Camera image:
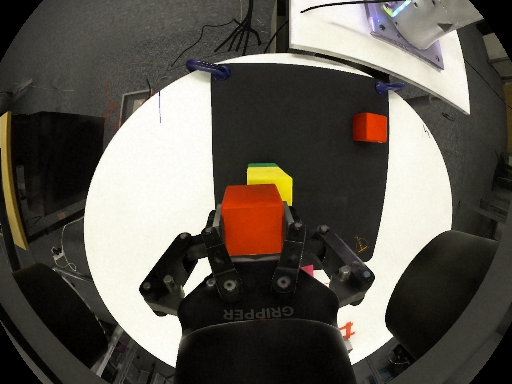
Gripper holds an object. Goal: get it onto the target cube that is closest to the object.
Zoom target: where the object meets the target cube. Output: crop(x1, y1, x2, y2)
crop(130, 140, 280, 290)
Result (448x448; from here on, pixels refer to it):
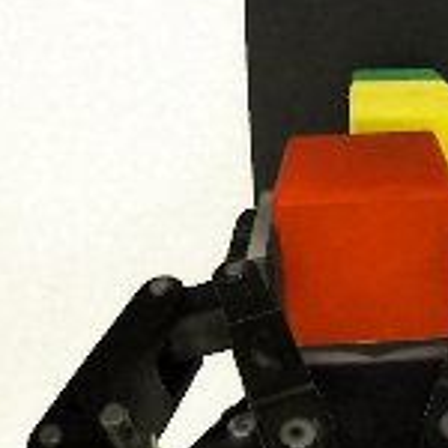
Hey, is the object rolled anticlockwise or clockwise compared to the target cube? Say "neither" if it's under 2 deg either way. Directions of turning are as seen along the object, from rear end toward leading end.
neither
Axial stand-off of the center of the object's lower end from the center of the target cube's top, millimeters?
Hard to tell at this size: about 4 to 27 mm. A closer look would help.
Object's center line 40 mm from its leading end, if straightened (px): (366, 241)
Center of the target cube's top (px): (419, 180)
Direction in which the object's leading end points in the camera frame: [-0.04, -0.36, 0.93]
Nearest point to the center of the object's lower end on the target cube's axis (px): (422, 188)
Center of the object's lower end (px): (364, 198)
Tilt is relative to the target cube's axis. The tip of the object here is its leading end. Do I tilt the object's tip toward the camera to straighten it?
No.
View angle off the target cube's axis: 17 deg
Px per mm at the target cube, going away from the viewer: 2.6
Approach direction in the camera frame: [-0.03, -0.24, 0.97]
